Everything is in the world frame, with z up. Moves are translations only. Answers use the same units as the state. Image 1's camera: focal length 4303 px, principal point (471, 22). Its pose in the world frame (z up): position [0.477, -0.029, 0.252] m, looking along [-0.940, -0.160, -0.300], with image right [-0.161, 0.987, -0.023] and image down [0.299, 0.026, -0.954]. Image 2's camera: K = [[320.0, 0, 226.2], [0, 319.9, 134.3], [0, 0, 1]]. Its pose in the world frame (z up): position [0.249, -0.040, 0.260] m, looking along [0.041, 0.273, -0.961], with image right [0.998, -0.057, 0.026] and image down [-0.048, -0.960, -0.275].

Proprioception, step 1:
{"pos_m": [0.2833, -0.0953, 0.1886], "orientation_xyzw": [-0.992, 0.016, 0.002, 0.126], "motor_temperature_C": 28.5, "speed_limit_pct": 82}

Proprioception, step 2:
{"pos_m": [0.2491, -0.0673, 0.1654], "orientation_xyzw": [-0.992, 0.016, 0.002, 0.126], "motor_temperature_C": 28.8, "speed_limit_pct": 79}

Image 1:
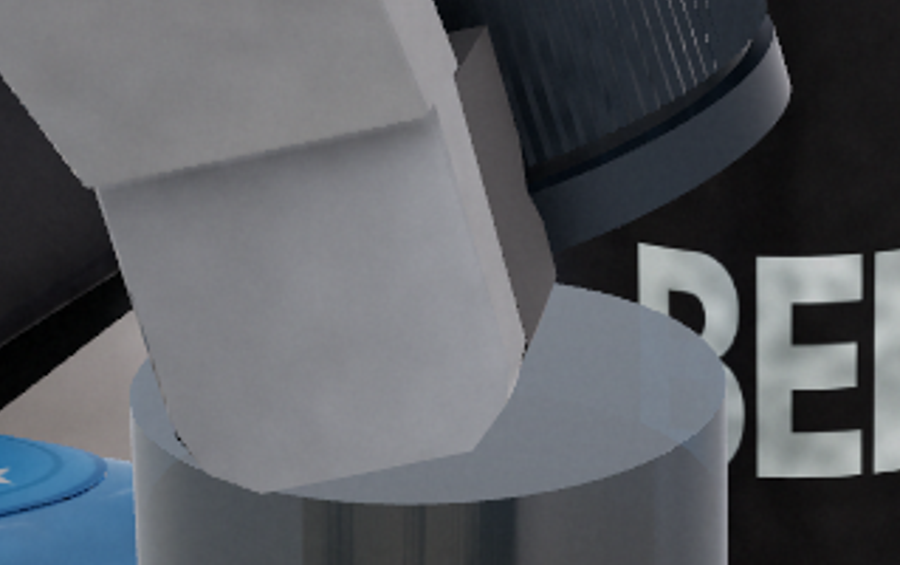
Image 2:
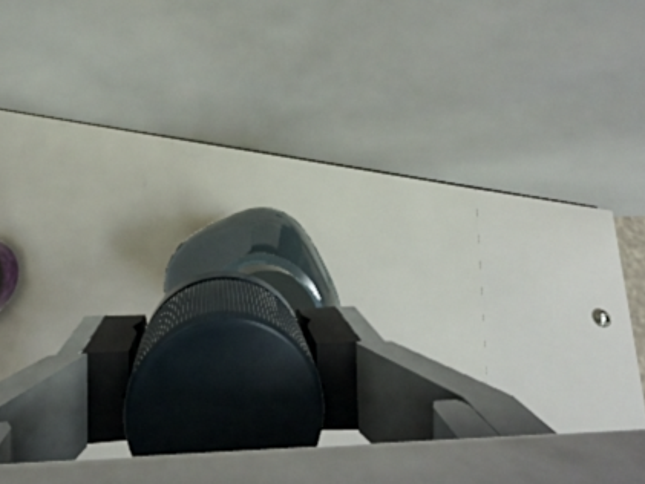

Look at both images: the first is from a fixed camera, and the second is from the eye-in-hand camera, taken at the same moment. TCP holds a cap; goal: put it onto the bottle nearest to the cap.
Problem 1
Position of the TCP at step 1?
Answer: [0.2833, -0.0953, 0.1886]
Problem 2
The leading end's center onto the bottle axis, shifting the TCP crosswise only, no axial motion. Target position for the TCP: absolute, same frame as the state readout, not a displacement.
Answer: [0.2622, -0.0671, 0.1654]
